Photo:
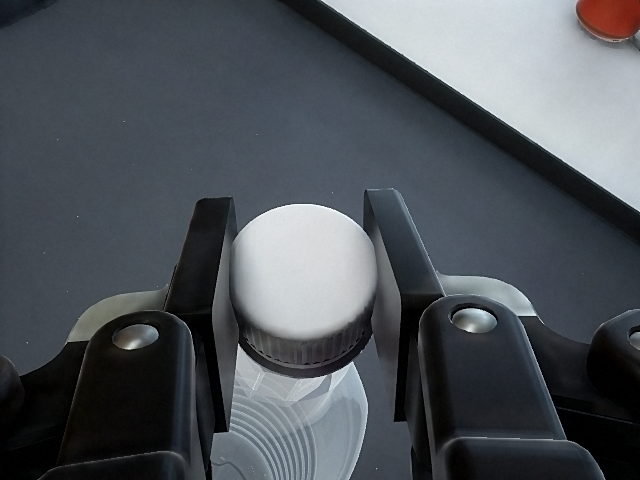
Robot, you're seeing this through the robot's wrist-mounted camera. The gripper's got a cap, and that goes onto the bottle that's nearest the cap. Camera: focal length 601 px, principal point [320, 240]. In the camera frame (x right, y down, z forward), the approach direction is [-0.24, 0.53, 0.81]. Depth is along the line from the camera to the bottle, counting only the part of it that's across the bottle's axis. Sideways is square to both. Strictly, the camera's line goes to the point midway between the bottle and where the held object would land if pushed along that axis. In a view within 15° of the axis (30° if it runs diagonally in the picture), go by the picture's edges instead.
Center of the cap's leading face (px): [303, 307]
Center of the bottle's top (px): [288, 335]
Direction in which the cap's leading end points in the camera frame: [-0.01, 0.52, 0.86]

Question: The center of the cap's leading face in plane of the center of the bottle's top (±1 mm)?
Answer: No
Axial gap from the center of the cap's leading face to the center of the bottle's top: 1.18 cm
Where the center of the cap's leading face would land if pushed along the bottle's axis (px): [290, 333]
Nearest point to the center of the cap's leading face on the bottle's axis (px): [301, 309]

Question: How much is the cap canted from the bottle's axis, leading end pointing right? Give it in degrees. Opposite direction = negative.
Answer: +11

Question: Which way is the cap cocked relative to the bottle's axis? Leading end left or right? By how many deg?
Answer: Right, 11 degrees

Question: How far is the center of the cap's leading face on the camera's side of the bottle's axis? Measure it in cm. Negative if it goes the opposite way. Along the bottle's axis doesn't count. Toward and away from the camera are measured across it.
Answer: -0.05

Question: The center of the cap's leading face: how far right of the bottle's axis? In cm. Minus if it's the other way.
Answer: +0.01

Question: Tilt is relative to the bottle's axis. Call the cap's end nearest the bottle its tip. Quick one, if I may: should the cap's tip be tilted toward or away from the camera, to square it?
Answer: Toward
